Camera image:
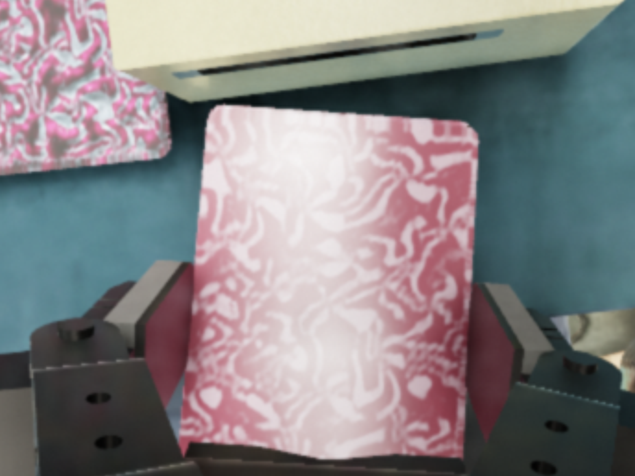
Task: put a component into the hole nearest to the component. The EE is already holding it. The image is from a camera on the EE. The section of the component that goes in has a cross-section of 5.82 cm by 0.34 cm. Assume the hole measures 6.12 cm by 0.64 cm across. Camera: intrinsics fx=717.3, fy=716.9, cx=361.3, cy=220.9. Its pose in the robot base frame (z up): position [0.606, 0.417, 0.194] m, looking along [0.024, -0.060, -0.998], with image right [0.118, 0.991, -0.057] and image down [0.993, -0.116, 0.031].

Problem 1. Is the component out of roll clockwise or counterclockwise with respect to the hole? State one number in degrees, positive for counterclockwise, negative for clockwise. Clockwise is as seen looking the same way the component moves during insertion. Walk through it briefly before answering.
Across its leading end, its midline runs from [220, 102] to [465, 120]
Matched to the hole, that would run from [222, 105] to [467, 117]
So it's rolled about 6° clockwise
Answer: -6
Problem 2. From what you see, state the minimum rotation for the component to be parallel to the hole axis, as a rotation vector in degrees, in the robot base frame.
[0, 8, 10]
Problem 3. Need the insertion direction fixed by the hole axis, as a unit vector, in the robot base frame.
[-1.00, 0.00, 0.00]
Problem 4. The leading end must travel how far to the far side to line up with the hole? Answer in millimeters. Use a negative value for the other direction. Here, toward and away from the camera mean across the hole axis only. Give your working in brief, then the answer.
Leading end at [343, 111], hole at [336, 54]
Gap along the axis ≈ 12.8 mm
Pushed straight in, it lands at [336, 52]
Its miss has a component of 2.2 px to the near side
Scale that way ≈ 0.98 px/mm
Offset = 2.2 / 0.98 = 2.2 mm
Answer: 2.2
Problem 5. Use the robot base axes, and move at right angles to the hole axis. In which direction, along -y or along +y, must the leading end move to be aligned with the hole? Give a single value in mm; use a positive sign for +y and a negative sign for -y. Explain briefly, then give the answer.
Move right ≈ -0.2 mm, along [0.00, 1.00, -0.07]
Move to the far side ≈ 2.2 mm, along [0.00, -0.07, -1.00]
y: -0.2 × 1.0 + 2.2 × -0.07 = -0.4 mm
Answer: -0.4
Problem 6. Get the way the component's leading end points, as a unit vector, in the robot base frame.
[-0.98, 0.17, -0.13]
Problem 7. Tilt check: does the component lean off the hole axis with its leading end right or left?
Right
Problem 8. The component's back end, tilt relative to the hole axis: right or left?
Left
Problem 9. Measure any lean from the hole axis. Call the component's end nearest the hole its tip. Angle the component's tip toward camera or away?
toward
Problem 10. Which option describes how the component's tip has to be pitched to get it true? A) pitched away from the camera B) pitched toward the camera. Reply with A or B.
B
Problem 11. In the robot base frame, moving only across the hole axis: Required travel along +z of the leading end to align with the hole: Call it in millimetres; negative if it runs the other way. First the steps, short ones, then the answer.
Move right ≈ -0.2 mm, along [0.00, 1.00, -0.07]
Move to the far side ≈ 2.2 mm, along [0.00, -0.07, -1.00]
z: -0.2 × -0.07 + 2.2 × -1.0 = -2.2 mm
Answer: -2.2
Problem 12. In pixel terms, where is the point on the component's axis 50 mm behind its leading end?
[327, 345]
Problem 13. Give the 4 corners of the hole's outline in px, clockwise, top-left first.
[195, 70], [477, 32], [474, 39], [203, 75]
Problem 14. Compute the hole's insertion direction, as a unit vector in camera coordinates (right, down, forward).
[-0.12, -0.99, -0.02]
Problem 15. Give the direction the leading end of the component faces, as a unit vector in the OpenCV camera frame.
[0.06, -0.99, 0.10]
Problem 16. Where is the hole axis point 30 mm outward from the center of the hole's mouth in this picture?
[352, 191]
